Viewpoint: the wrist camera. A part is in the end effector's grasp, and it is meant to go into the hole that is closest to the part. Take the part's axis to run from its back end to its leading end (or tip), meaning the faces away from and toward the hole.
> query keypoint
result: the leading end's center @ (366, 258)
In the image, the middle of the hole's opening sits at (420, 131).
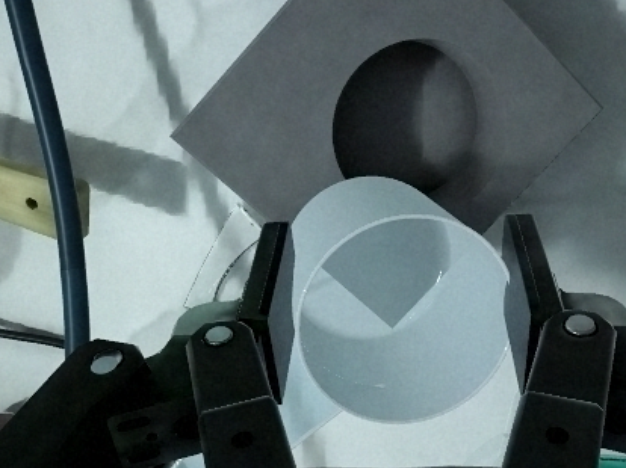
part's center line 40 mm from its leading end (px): (400, 311)
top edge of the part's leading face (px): (367, 175)
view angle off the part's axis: 20°
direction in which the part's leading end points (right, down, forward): [-0.17, -0.32, 0.93]
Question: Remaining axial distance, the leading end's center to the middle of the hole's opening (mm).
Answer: Can't tell exactly when looking along the axis: roughly 0 to 14 mm. A look from the side would settle it.
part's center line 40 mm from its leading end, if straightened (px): (393, 305)
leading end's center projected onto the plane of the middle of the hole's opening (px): (362, 250)
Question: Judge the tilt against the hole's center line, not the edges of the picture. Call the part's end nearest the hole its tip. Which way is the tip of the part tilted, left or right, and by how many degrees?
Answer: Left, 2 degrees
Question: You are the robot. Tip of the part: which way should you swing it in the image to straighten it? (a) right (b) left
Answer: a
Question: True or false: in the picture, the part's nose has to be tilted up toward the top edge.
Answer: False
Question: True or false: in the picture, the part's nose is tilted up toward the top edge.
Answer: True
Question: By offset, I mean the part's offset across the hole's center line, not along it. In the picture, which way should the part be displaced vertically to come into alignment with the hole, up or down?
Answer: Up
